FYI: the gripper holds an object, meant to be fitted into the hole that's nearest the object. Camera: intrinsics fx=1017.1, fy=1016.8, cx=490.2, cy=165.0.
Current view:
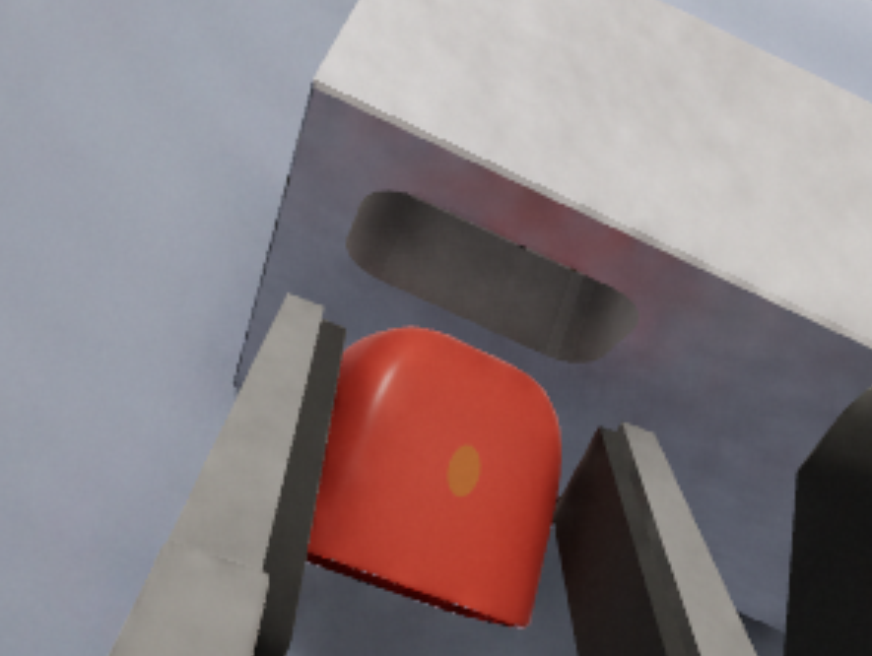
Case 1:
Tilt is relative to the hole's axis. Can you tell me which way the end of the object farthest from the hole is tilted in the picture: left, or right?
Right
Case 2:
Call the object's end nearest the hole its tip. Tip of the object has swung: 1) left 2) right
1
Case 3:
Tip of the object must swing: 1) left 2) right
2
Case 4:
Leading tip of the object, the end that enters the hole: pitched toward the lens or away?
Toward the lens
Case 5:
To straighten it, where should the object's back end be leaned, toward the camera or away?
It should be leaned toward the camera.
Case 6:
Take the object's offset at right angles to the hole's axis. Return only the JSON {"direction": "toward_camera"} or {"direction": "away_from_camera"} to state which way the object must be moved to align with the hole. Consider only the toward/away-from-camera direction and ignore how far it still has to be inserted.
{"direction": "toward_camera"}
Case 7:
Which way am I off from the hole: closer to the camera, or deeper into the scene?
Deeper into the scene.
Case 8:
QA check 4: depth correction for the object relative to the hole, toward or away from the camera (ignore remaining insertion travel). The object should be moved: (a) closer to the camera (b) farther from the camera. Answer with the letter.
a
